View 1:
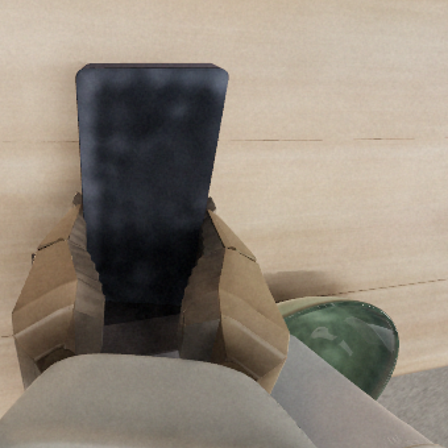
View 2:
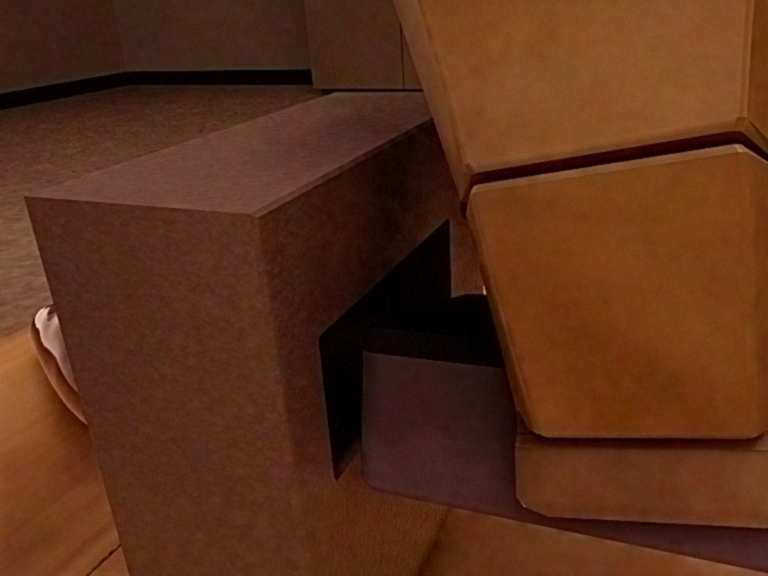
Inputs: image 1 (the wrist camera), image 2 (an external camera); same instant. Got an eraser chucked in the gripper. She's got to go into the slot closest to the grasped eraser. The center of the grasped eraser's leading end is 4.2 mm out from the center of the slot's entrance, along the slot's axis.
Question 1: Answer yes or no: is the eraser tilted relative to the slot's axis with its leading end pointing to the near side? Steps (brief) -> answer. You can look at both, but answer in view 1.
Leading end at (137,288)
50 mm back along its center line: (141,217)
If it were straight, that would be at (142,215)
The difference has a component of 1.8 px to the near side
At about 0.8 px/mm, that's 1.8 / 0.8 = 2.2 mm
Its rear end leans asin(2.2 / 50) = 3° that way, so its leading end points to the far side
Answer: no
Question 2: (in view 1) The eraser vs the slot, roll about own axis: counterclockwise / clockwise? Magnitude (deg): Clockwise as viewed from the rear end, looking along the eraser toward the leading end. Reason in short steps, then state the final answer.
Across its leading end, its midline runs from (92,286) to (184,291)
Matched to the slot, that would run from (93,295) to (180,282)
So it's rolled about 18° clockwise
Answer: 18 deg clockwise
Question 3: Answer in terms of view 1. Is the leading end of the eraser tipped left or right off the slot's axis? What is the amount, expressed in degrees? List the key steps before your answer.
Leading end at (137,288)
50 mm back along its center line: (141,217)
If it were straight, that would be at (142,215)
The difference has a component of 1.1 px left
At about 1.82 px/mm, that's 1.1 / 1.82 = 0.6 mm
Its rear end leans asin(0.6 / 50) = 1° that way, so its leading end points right
Answer: 1 deg right
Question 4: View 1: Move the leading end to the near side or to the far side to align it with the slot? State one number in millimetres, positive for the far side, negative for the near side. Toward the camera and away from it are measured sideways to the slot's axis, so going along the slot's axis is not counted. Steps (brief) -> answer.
View 1: leading end at (137,288), slot at (137,302)
View 2: leading end at (416,372), slot at (400,331)
Let g be the gap along the axis, d the offset away from view 1's camera, and s the offset to the right in view 1
s ≈ -0.3 mm
In view 1 it looks 8.2 mm out along the axis: 0.77 g + 0.64 d = 8.2
In view 2 it looks 7.7 mm across the axis (down is positive): 0.99 d + 0.14 s = 7.7
Solving: g = 4.1 mm, d = 7.8 mm
Answer: -7.8
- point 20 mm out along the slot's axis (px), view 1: (139,274)
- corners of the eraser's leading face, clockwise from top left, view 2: (357,325), (460,293), (456,404), (354,485)
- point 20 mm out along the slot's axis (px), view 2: (497,345)
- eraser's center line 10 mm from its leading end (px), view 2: (464,378)
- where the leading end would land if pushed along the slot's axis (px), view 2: (397,369)
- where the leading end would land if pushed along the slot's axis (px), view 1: (137,294)
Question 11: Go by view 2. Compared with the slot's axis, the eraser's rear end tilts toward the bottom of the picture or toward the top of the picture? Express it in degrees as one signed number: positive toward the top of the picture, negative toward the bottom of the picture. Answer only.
3
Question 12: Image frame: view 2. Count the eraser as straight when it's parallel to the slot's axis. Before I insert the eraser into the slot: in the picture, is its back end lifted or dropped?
Lifted
